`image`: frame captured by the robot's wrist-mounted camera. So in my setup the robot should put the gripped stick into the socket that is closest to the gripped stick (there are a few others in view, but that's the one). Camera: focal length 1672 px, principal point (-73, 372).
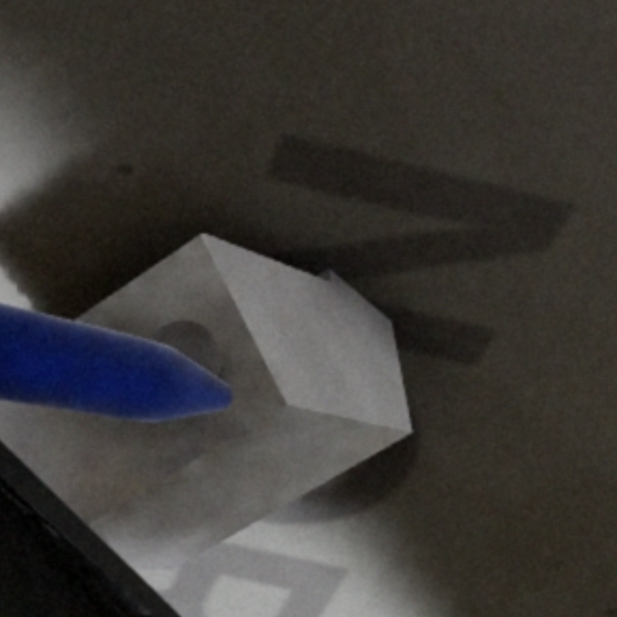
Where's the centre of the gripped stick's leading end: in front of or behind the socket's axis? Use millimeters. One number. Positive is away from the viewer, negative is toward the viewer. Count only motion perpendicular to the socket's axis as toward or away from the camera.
-7.6
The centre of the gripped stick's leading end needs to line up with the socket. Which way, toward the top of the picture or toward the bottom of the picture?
up
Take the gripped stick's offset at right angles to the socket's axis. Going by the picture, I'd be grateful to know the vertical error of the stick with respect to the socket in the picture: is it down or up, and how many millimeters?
Down, 1.7 mm
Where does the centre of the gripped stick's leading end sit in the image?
(226, 397)
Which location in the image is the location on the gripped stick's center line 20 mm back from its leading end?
(106, 373)
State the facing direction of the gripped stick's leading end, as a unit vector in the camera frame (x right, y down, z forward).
[0.59, 0.10, 0.80]
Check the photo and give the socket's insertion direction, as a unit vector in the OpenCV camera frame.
[0.58, 0.11, 0.81]
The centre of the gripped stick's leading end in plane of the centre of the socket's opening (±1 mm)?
no
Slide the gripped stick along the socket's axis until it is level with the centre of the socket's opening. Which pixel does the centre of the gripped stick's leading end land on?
(252, 402)
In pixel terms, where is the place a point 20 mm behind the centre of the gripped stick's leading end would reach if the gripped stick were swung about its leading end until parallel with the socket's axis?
(107, 371)
